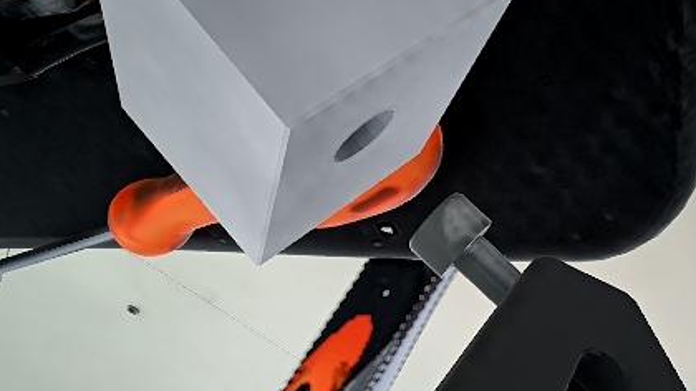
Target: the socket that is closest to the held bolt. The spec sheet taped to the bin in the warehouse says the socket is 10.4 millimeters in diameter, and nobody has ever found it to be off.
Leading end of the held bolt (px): (432, 218)
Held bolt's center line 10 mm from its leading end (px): (489, 270)
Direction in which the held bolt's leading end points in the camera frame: [-0.73, -0.68, 0.01]
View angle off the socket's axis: 76°
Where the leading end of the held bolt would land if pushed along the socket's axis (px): (360, 132)
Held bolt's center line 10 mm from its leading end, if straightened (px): (482, 277)
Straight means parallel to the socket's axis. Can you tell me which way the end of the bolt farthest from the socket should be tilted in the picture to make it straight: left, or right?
Left
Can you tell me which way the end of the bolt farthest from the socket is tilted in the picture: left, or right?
Right
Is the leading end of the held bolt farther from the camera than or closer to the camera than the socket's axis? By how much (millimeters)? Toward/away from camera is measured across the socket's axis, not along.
Closer, 2.8 mm
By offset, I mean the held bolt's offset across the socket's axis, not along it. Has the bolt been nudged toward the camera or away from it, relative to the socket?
Toward it
